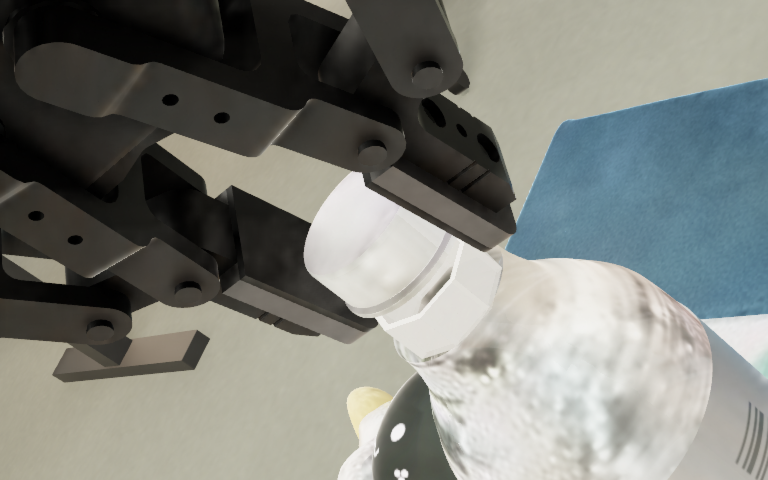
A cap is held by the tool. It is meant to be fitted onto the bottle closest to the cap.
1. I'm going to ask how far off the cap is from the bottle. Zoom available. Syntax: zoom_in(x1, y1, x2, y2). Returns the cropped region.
zoom_in(280, 160, 530, 410)
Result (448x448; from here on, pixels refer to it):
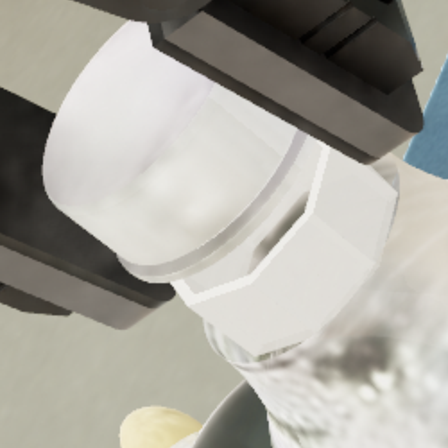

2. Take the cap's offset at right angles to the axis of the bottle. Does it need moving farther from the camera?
No.

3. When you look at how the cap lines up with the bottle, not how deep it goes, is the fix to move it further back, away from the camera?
No

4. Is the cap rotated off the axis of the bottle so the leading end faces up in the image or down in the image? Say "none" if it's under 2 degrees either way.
none
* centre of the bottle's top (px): (244,205)
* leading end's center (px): (222,163)
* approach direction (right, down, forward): [0.70, 0.55, 0.45]
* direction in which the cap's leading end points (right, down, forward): [0.69, 0.56, 0.46]
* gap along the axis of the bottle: 3.7 mm
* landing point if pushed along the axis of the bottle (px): (245,181)
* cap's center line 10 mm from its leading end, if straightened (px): (158,113)
